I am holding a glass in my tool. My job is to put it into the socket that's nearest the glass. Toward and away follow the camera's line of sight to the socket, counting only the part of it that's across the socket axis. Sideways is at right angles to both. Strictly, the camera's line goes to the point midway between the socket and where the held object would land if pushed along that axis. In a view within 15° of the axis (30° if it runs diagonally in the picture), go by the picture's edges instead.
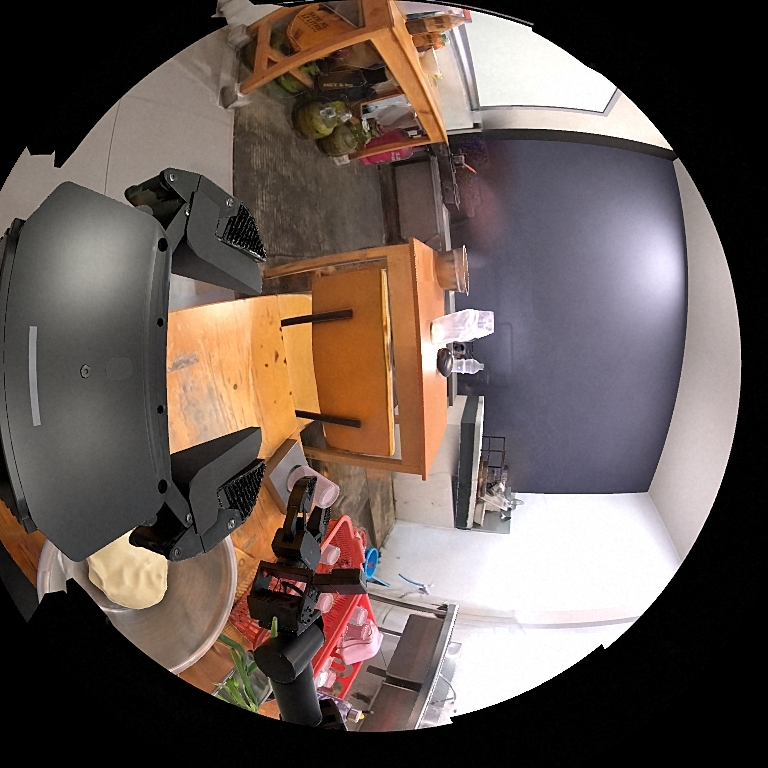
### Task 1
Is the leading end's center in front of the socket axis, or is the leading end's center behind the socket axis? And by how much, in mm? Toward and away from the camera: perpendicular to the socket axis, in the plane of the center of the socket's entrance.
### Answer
Hard to tell from this view: somewhere between 11 mm in front and 4 mm behind. I'd look again from closer, or from another side.
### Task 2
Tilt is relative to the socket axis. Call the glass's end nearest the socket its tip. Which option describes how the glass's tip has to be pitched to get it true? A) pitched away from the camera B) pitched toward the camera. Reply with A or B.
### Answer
B
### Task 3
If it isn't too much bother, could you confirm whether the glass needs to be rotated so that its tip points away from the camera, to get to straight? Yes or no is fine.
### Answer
No
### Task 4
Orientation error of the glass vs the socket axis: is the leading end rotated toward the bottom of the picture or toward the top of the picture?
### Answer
Up
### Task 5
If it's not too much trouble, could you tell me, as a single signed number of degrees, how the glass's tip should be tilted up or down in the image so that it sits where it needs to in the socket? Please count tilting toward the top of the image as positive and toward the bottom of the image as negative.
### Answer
-14°
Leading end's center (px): [299, 478]
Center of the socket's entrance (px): [295, 479]
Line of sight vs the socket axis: 55 deg
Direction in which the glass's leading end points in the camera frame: [-0.80, -0.19, 0.56]
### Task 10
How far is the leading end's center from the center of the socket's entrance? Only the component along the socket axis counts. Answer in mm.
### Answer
Hard to tell at this size: probably 0 to 20 mm. A closer look would settle it.
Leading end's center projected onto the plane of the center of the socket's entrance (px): [294, 477]
